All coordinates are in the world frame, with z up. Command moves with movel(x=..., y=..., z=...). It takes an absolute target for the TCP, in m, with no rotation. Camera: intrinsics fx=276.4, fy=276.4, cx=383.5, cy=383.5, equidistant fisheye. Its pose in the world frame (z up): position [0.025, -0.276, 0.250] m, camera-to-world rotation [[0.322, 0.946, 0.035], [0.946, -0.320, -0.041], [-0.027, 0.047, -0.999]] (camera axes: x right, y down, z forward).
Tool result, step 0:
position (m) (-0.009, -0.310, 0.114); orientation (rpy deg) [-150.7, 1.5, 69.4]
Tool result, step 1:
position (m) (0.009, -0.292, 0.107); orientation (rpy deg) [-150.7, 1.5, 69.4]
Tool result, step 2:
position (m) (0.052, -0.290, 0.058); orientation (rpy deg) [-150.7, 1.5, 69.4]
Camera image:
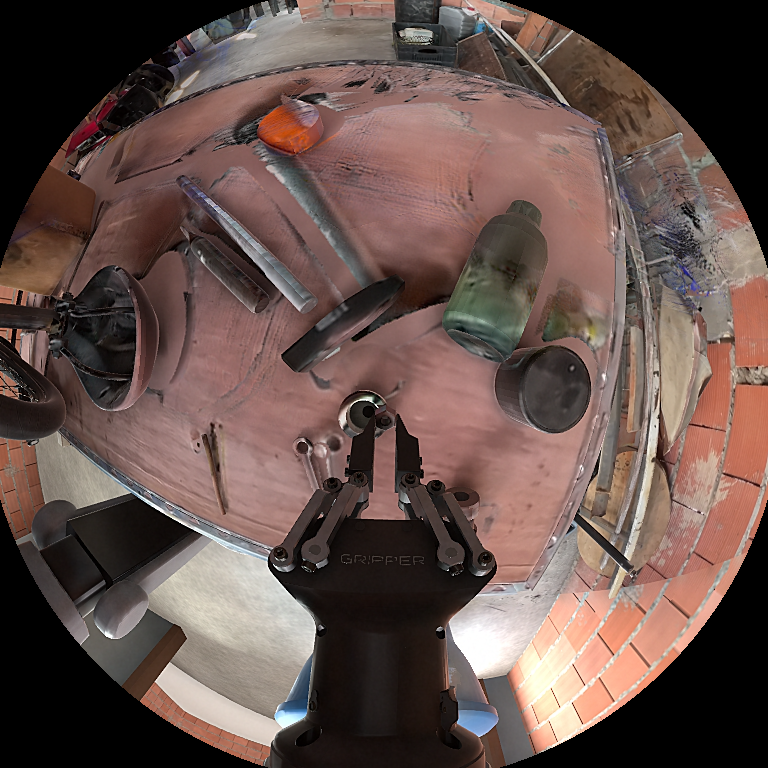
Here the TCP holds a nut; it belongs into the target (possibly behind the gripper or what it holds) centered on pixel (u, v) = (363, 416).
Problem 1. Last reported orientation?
[-150.7, 1.5, 69.4]

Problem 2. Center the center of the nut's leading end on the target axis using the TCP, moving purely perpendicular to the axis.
movel(x=0.049, y=-0.306, z=0.058)

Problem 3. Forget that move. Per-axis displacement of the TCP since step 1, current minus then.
(0.043, 0.002, -0.049)
